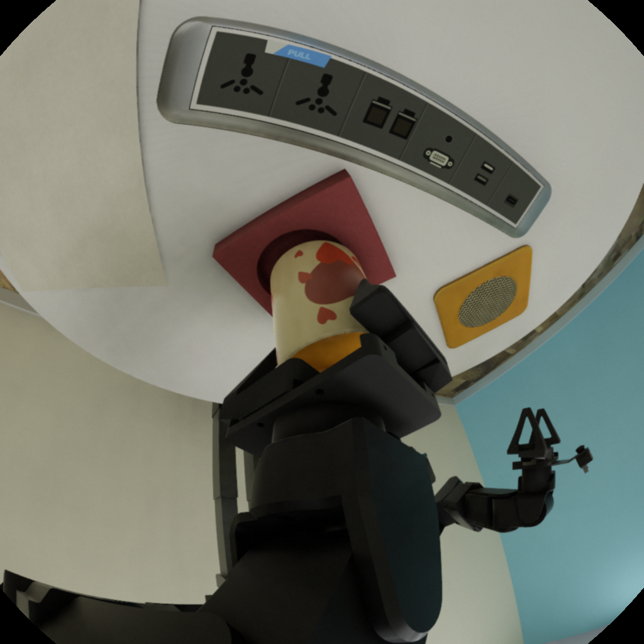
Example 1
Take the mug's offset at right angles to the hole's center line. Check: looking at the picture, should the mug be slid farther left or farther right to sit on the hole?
Farther left

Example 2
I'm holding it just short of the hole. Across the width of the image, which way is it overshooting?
To the right.

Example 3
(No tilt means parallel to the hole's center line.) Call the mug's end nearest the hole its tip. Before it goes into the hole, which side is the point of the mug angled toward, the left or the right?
It's angled toward the left.

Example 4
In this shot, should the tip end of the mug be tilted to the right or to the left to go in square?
It should be tilted to the right.

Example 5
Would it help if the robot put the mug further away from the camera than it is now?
No

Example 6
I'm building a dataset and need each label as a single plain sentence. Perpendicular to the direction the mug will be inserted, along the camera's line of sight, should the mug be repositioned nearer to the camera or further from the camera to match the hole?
It should be repositioned nearer to the camera.

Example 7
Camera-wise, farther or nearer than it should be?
Farther
